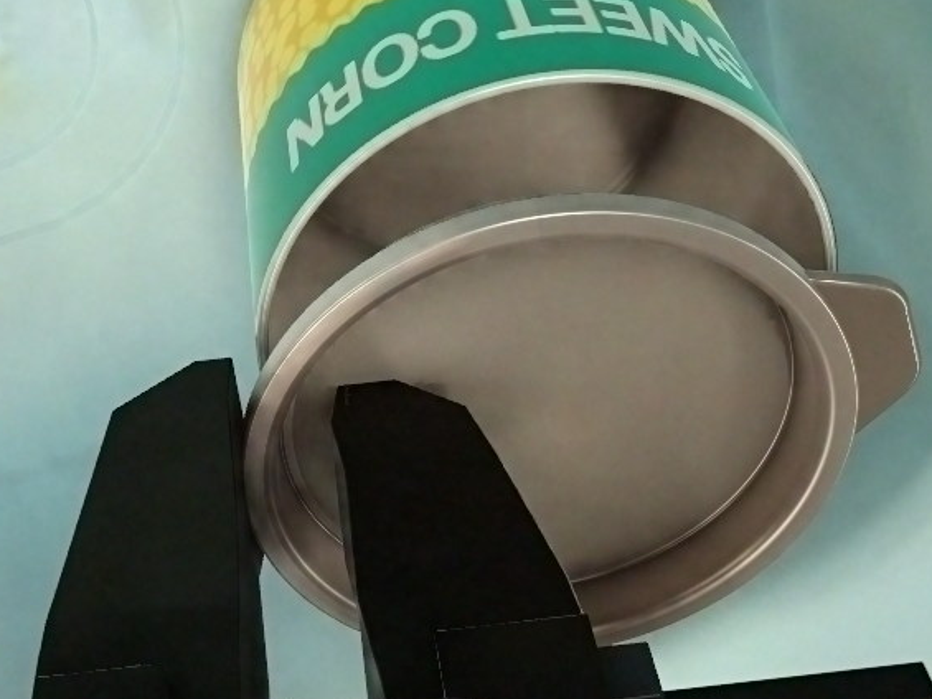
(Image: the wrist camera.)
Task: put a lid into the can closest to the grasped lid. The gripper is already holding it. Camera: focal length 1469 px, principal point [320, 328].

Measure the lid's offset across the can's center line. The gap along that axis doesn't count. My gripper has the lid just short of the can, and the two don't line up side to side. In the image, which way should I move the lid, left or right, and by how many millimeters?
Right, 3.5 mm

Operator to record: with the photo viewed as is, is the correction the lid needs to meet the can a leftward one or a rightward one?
Rightward

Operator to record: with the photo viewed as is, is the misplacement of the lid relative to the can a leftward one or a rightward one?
Leftward

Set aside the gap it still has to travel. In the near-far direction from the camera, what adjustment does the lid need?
Move it nearer the camera.
